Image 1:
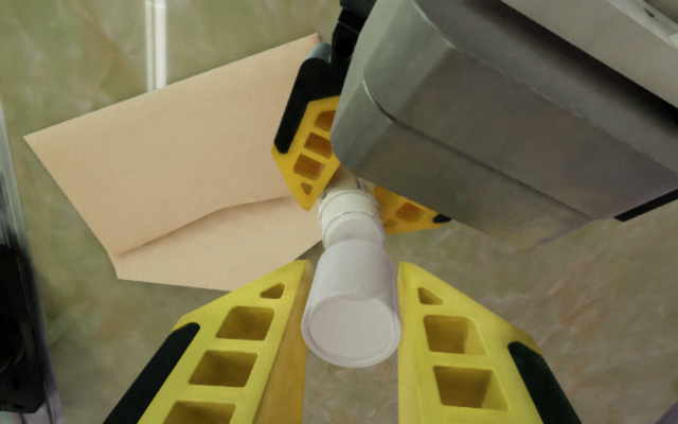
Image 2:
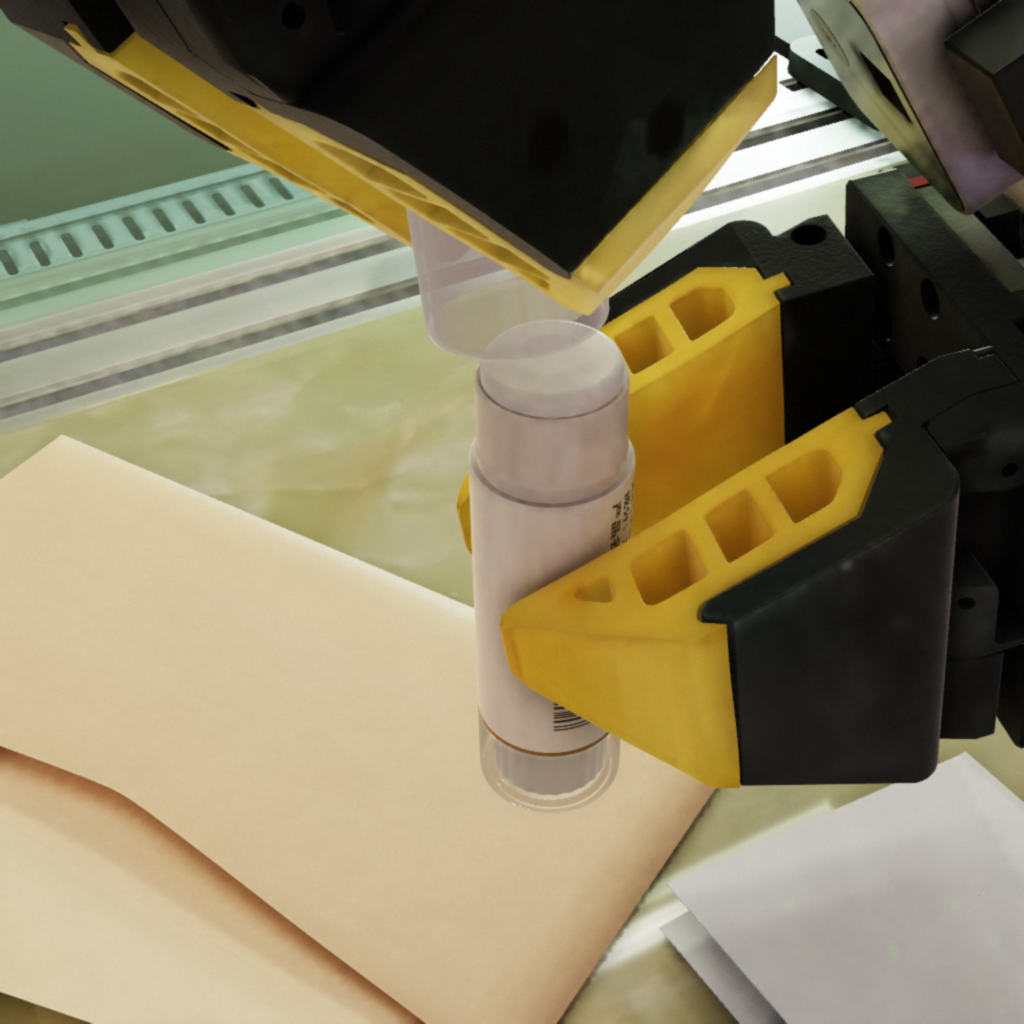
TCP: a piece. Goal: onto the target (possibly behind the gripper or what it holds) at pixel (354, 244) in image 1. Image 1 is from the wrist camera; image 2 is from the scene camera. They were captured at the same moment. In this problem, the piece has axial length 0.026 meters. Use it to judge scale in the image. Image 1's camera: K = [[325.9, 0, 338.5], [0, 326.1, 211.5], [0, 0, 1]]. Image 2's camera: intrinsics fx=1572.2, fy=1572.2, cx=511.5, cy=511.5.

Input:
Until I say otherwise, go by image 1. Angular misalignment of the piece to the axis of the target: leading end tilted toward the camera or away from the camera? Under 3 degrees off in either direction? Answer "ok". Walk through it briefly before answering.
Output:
Leading end at (355, 272)
20 mm back along its center line: (352, 315)
If it were straight, that would be at (361, 316)
The difference has a component of 1.4 px toward the camera
At about 2.81 px/mm, that's 1.4 / 2.81 = 0.5 mm
Its back end leans asin(0.5 / 20) = 1° that way, so its leading end points away from the camera
=> ok
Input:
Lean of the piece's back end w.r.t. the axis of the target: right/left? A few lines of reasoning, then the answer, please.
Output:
Leading end at (355, 272)
20 mm back along its center line: (352, 315)
If it were straight, that would be at (361, 316)
The difference has a component of 9.6 px left
At about 3.67 px/mm, that's 9.6 / 3.67 = 2.6 mm
Its back end leans asin(2.6 / 20) = 7° that way, so its leading end points right
=> Left
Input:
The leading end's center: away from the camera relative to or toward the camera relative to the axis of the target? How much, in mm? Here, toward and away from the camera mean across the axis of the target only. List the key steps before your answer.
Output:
Image 1: leading end at (355, 272), target at (354, 244)
Image 2: leading end at (517, 318), target at (551, 353)
Let g be the gap along the axis, d the offset away from image 1's camera, and s the offset to the right in image 1
s ≈ -1.2 mm
In image 1 it looks 9.2 mm out along the axis: 0.52 g + 0.85 d + 0.01 s = 9.2
In image 2 it looks 4.8 mm out along the axis: 0.83 g - 0.43 d - 0.36 s = 4.8
Solving: g = 8.3 mm, d = 5.8 mm
=> 5.8 mm away
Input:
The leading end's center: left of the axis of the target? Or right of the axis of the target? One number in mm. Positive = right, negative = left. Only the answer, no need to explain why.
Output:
-1.2
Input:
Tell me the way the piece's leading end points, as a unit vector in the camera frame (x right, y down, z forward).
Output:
[0.09, -0.42, 0.90]
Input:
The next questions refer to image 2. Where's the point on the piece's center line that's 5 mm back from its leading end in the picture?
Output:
(513, 285)
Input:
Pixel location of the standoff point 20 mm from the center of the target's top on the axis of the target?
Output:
(549, 230)
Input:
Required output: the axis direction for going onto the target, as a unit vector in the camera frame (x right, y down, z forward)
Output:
[0.03, 0.76, 0.64]
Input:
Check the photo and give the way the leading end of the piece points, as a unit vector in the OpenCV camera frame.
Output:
[0.11, 0.82, 0.56]
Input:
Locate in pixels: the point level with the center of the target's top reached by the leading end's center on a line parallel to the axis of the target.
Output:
(518, 367)
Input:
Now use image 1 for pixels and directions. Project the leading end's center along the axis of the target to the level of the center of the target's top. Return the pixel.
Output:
(353, 258)
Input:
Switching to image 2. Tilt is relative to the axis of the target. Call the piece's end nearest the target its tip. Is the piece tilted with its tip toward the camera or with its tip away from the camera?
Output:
It's tilted 6° with its tip toward the camera.
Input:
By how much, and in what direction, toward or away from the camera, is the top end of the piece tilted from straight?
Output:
6° away from the camera
